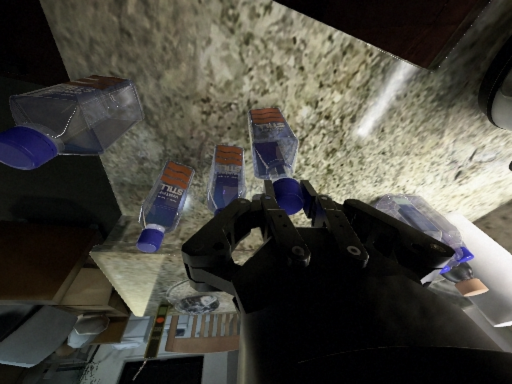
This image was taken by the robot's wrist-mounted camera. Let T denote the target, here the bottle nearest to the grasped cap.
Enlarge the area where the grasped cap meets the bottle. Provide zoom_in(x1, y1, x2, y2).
zoom_in(240, 140, 340, 240)
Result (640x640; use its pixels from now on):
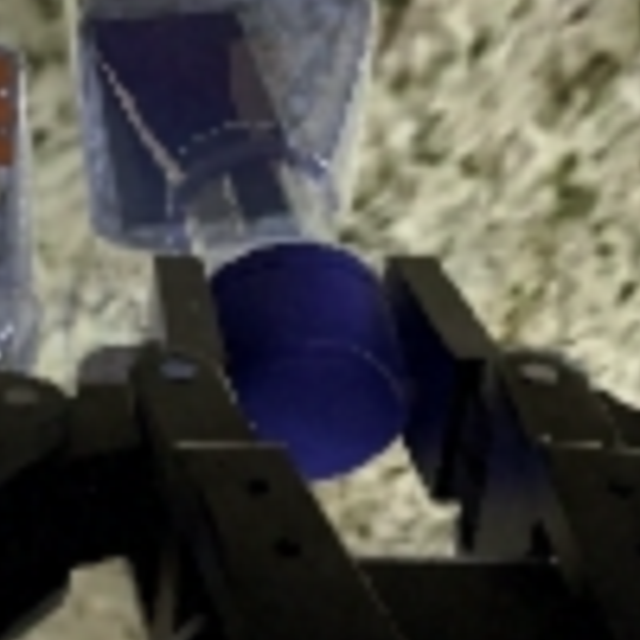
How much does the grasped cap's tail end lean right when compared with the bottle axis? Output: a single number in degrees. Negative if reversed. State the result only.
-5
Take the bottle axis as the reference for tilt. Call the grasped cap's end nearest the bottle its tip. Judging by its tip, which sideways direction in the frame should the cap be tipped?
Left
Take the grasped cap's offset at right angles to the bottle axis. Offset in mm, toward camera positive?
6.7 mm
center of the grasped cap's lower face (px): (287,319)
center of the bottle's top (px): (275,287)
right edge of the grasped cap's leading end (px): (387,294)
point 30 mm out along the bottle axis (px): (314,412)
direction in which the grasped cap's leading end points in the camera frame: [0.00, -0.69, 0.72]
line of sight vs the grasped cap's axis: 44°
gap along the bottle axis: 15.6 mm
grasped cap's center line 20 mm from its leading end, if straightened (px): (315,410)
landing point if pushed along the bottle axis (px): (267,258)
